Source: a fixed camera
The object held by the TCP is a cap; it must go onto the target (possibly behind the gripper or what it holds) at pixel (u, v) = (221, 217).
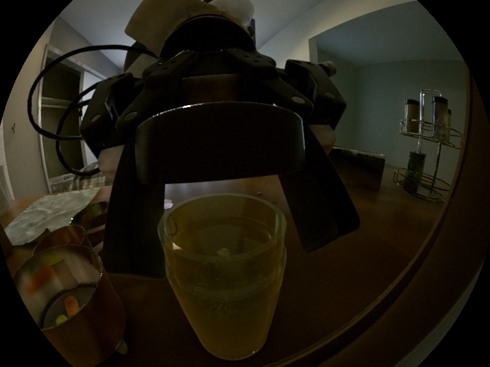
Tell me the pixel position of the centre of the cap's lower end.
(221, 171)
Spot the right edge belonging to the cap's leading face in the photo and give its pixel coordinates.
(297, 166)
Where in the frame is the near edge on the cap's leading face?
(221, 181)
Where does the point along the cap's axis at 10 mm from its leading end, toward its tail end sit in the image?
(218, 135)
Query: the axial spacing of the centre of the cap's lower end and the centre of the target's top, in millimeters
14.0 mm
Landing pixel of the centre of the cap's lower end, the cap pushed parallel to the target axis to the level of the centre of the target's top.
(223, 216)
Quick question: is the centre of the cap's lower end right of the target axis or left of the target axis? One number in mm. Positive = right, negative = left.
0.7
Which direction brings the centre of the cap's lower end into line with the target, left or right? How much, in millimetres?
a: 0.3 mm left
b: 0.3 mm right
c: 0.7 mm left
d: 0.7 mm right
c
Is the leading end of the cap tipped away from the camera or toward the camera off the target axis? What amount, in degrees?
toward, 12°
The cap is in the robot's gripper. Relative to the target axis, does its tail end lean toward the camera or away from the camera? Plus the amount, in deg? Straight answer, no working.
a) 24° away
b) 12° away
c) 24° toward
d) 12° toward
b
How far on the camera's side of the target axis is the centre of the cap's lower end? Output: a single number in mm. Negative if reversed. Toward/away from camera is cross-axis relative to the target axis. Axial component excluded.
-0.1
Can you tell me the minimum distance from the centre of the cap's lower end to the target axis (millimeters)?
0.7 mm
